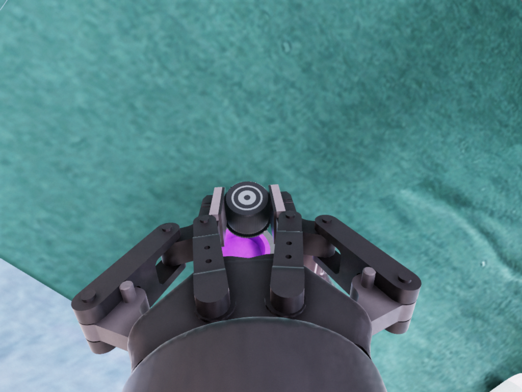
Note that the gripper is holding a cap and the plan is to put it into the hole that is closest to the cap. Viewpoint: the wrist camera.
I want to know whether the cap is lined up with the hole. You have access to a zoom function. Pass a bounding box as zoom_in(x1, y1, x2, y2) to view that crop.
zoom_in(170, 170, 290, 290)
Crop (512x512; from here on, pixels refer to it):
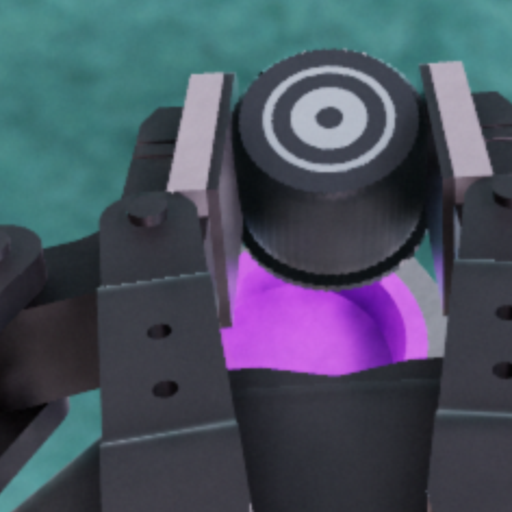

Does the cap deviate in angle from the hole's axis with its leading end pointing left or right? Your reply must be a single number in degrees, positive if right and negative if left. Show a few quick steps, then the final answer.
Leading end at (332, 203)
20 mm back along its center line: (329, 126)
If it were straight, that would be at (359, 117)
The difference has a component of 25.8 px left
At about 6.88 px/mm, that's 25.8 / 6.88 = 3.8 mm
Its tail end leans asin(3.8 / 20) = 11° that way, so its leading end points right
=> +11

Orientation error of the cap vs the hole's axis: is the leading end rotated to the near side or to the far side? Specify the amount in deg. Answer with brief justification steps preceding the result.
Leading end at (332, 203)
20 mm back along its center line: (329, 126)
If it were straight, that would be at (359, 117)
The difference has a component of 14.9 px to the near side
At about 4.95 px/mm, that's 14.9 / 4.95 = 3.0 mm
Its tail end leans asin(3.0 / 20) = 9° that way, so its leading end points to the far side
=> far side, 9°

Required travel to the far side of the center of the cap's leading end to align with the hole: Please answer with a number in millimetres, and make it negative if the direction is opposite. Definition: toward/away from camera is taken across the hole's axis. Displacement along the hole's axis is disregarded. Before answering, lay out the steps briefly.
Leading end at (332, 203), hole at (317, 328)
Gap along the axis ≈ 35.5 mm
Pushed straight in, it lands at (292, 329)
Its miss has a component of 7.8 px to the near side
Scale that way ≈ 4.72 px/mm
Offset = 7.8 / 4.72 = 1.7 mm
=> +1.7
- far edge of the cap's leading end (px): (356, 124)
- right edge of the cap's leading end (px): (430, 225)
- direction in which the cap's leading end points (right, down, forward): [-0.01, 0.61, 0.79]
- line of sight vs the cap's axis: 34°
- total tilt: 14°
